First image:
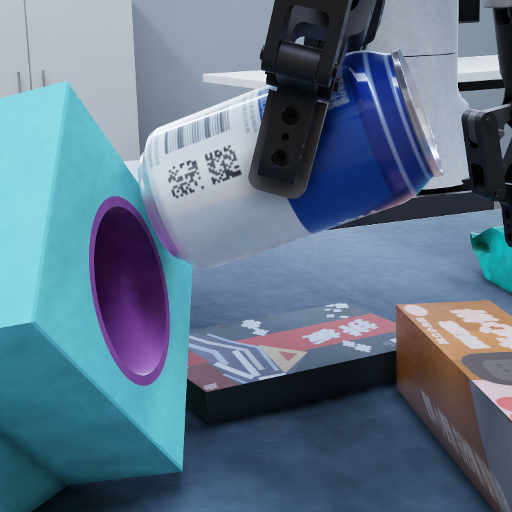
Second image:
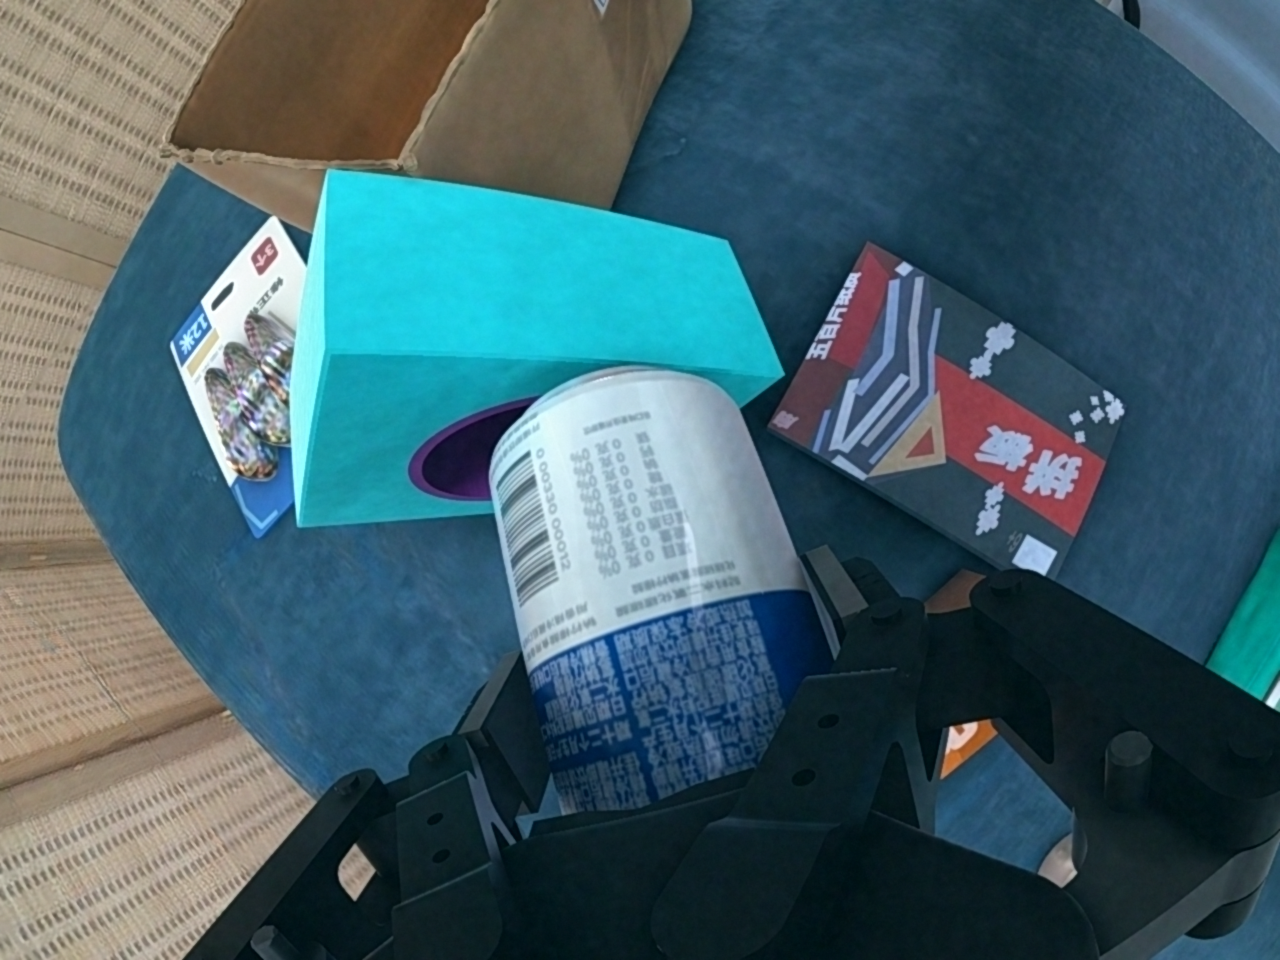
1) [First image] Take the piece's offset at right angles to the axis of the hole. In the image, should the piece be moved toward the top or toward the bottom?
Bottom
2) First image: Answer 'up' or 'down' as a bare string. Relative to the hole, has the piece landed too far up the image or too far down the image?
up
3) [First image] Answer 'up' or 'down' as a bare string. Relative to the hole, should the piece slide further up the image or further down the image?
down
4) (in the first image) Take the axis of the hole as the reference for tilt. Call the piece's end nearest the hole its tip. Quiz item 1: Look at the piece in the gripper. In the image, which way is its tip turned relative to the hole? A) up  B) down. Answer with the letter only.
B
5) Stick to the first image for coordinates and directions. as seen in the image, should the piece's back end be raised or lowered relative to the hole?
it should be lowered.
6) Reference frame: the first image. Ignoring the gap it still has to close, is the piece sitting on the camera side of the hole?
No
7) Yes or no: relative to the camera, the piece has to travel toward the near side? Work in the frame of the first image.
Yes
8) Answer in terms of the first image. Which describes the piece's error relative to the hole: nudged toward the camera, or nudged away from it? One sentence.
It's nudged away from the camera.
